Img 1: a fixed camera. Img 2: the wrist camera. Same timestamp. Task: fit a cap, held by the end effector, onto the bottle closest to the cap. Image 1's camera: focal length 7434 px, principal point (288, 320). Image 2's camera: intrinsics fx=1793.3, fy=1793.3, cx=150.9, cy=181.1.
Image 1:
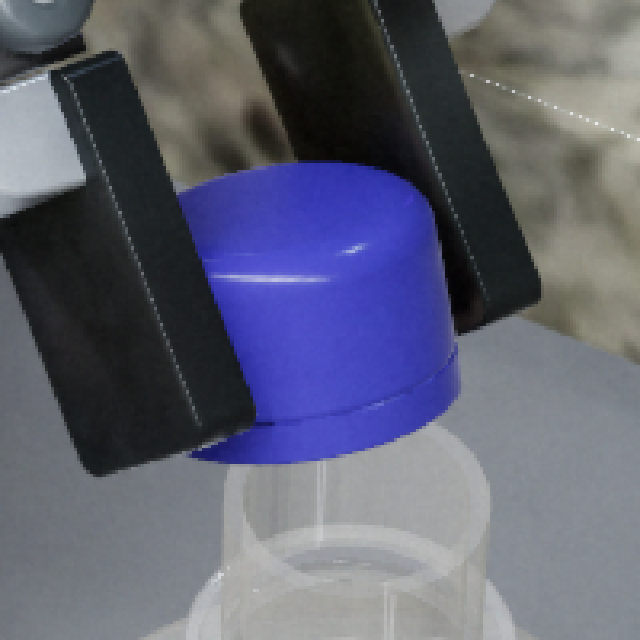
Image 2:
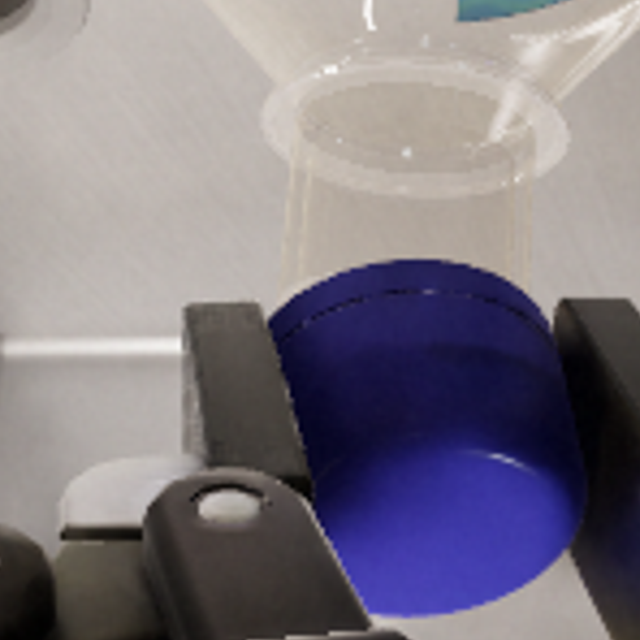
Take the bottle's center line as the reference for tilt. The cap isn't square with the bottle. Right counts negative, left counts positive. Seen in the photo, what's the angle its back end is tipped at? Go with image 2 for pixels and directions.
-10.9°
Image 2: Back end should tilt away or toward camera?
away
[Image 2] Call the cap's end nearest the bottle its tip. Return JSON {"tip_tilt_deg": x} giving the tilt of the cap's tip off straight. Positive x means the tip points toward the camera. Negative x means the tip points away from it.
{"tip_tilt_deg": -23.4}
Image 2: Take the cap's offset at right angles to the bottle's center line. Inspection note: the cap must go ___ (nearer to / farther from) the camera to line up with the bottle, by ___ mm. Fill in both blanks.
Farther from, 7.1 mm
